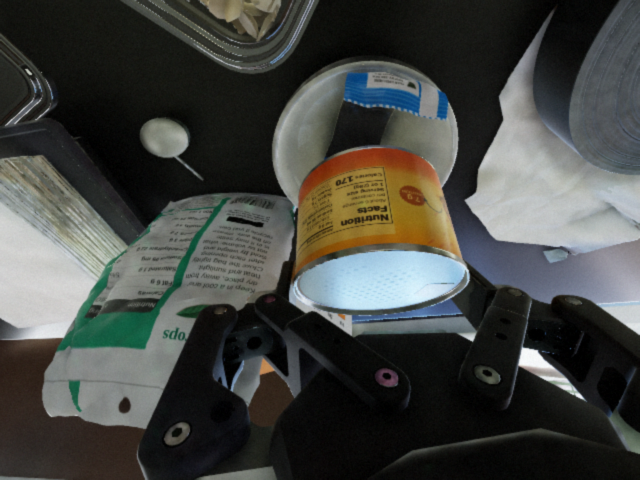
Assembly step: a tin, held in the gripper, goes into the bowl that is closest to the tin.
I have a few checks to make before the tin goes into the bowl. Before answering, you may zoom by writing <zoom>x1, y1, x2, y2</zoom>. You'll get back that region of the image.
<zoom>210, 0, 600, 390</zoom>
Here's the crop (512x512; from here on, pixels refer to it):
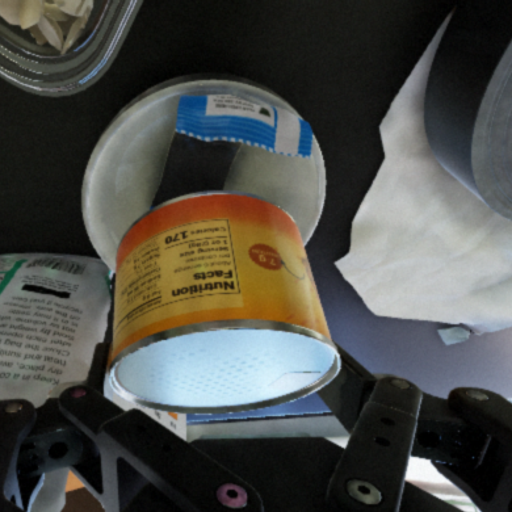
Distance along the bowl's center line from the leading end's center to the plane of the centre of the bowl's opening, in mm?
22 mm
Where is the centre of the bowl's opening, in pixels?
(199, 216)
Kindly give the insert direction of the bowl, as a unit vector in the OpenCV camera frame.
[0.05, -0.71, 0.70]
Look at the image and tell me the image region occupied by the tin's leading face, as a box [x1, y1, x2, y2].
[116, 189, 301, 309]
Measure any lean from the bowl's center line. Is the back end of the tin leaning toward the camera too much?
No
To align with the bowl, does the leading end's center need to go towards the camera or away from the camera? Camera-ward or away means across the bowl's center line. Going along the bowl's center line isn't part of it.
towards
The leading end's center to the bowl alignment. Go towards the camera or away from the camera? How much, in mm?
towards, 11 mm
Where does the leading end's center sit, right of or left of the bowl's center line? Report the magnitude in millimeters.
right, 1 mm
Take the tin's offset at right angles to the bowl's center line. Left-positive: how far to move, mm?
1 mm
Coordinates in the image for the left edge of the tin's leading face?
(118, 272)
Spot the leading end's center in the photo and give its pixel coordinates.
(205, 261)
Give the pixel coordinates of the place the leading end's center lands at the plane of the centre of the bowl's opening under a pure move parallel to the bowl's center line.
(203, 234)
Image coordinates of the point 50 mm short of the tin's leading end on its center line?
(217, 359)
